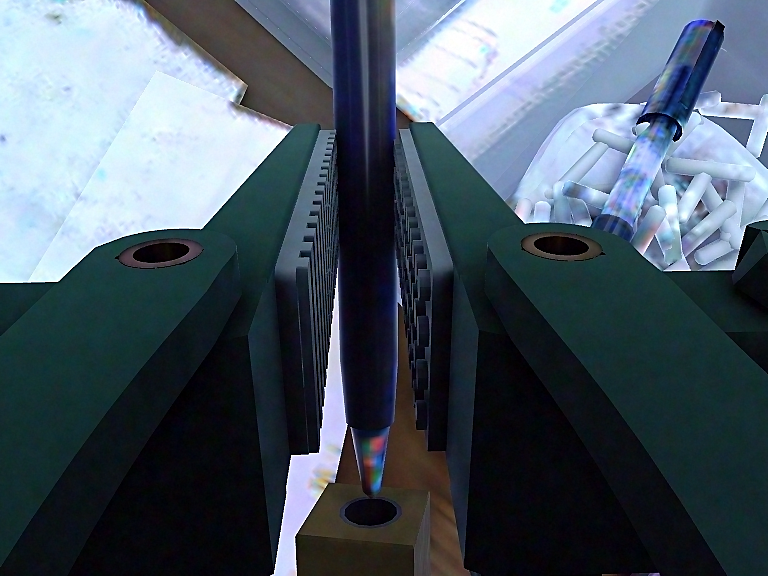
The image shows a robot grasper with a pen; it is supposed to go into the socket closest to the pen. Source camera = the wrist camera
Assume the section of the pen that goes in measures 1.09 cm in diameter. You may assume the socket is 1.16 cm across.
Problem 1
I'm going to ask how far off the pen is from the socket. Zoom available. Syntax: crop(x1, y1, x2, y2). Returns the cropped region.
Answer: crop(240, 346, 470, 576)
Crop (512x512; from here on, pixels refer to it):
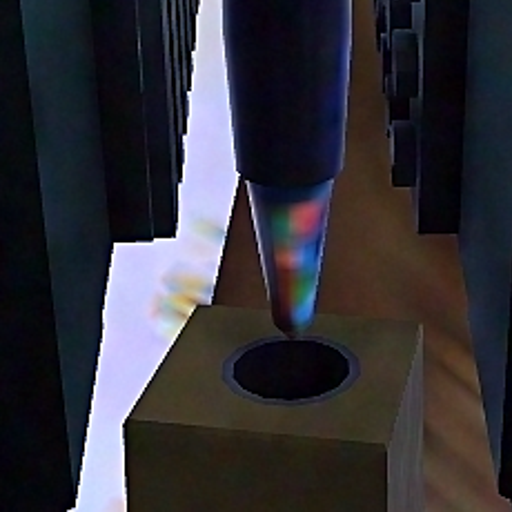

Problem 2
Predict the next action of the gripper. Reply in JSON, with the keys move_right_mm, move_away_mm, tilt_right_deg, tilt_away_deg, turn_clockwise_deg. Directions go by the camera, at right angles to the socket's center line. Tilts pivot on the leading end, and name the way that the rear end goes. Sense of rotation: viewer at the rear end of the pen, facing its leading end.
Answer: {"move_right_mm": -0.2, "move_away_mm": -1.7, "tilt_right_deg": 0, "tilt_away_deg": 4, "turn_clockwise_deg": 0}

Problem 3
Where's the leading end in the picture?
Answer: (292, 335)

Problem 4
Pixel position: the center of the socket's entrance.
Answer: (290, 368)

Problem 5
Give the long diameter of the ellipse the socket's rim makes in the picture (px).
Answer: 116 px

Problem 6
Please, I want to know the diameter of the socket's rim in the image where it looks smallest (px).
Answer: 60 px

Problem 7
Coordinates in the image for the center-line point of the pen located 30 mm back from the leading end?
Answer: (287, 50)

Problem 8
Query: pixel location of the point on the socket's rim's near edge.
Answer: (291, 400)

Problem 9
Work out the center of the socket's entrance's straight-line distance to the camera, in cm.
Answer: 14.7 cm

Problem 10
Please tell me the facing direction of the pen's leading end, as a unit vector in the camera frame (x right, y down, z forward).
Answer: [0.01, 0.97, 0.24]

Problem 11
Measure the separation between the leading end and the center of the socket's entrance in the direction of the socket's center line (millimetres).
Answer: 2.5 mm

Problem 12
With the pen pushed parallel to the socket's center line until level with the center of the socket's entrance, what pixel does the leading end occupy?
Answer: (293, 359)

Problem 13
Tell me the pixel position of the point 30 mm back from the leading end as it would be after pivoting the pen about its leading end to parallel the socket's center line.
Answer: (285, 42)
